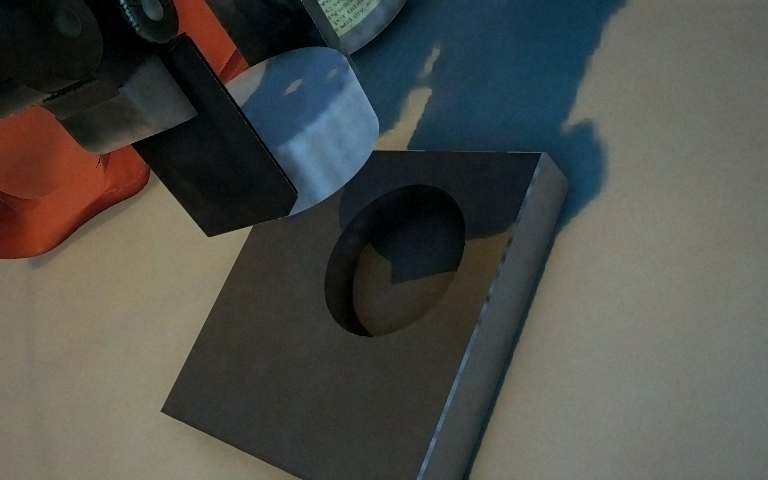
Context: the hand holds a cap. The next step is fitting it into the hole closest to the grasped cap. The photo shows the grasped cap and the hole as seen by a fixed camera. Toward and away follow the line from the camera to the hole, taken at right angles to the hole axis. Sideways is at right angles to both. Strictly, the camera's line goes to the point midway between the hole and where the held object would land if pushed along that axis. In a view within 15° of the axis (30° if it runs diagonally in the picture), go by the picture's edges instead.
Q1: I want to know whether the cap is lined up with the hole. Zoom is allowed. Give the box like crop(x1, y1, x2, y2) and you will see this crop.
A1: crop(170, 40, 540, 410)
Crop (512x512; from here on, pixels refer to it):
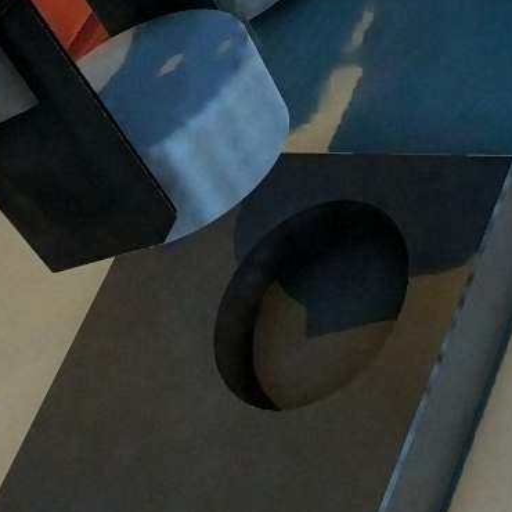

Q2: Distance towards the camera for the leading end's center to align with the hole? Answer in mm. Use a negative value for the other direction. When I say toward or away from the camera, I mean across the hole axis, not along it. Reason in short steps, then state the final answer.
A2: Leading end at [177, 162], hole at [305, 300]
Gap along the axis ≈ 30.5 mm
Pushed straight in, it lands at [286, 254]
Its miss has a component of 44.2 px away from the camera
Scale that way ≈ 3.8 px/mm
Offset = 44.2 / 3.8 = 11.6 mm
Answer: 11.6

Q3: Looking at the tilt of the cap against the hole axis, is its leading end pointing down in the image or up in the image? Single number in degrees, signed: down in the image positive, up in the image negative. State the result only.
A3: 15
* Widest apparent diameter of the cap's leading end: 245 px
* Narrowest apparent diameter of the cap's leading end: 125 px
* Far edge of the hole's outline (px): [248, 252]
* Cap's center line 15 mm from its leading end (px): [131, 89]
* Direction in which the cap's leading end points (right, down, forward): [0.40, 0.67, 0.63]
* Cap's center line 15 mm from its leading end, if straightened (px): [113, 108]
